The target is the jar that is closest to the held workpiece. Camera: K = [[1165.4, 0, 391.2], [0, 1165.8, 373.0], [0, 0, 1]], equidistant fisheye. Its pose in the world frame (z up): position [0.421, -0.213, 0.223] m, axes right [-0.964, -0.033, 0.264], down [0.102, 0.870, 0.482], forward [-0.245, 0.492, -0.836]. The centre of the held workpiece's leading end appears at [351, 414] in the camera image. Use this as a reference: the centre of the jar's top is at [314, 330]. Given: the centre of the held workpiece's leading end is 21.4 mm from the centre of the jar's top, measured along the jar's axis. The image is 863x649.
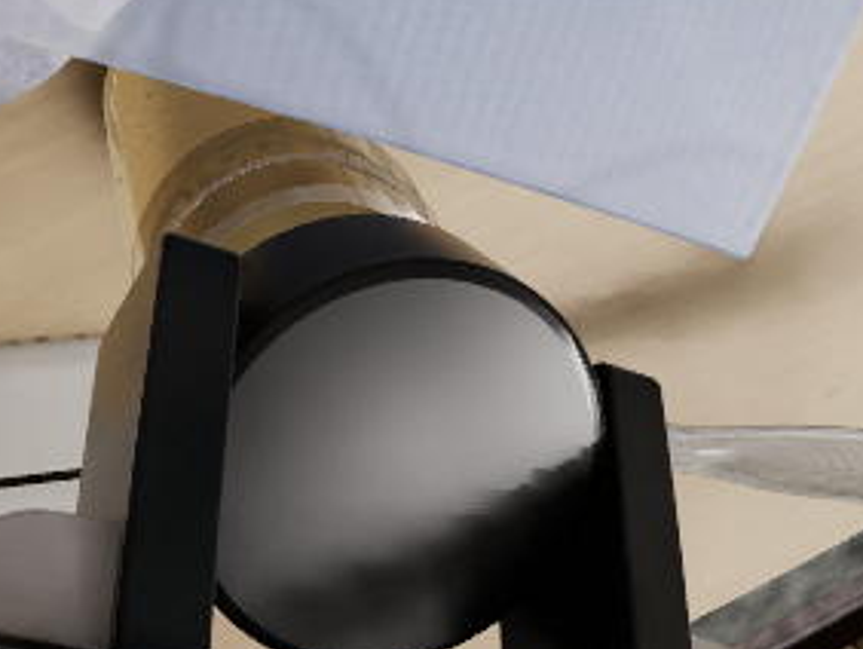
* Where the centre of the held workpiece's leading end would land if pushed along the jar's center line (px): [308, 320]
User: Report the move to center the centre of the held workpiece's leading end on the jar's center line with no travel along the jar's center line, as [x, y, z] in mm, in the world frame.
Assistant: [-0.8, 1.5, 0.0]
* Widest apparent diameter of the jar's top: 309 px
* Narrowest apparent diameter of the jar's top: 263 px
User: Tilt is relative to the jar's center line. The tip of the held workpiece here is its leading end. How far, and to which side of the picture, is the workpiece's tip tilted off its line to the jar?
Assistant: 7° to the left
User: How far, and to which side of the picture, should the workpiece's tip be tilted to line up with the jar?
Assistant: 7° to the right
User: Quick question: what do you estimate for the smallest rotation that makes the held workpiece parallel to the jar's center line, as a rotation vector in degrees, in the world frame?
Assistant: [-8, 4, 0]
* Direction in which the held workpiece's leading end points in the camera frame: [-0.34, -0.35, 0.87]
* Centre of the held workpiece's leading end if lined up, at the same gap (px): [358, 426]
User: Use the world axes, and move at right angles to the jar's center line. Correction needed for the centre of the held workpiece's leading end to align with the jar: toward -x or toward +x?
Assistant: -x
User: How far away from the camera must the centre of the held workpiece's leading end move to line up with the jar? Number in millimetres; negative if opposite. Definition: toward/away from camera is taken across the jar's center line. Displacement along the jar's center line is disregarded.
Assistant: +1.7
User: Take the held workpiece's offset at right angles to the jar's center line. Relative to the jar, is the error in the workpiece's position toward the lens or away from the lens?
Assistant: Toward the lens
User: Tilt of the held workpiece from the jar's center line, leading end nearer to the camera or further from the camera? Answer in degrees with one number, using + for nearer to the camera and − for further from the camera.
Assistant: -6
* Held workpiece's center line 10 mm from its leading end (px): [383, 455]
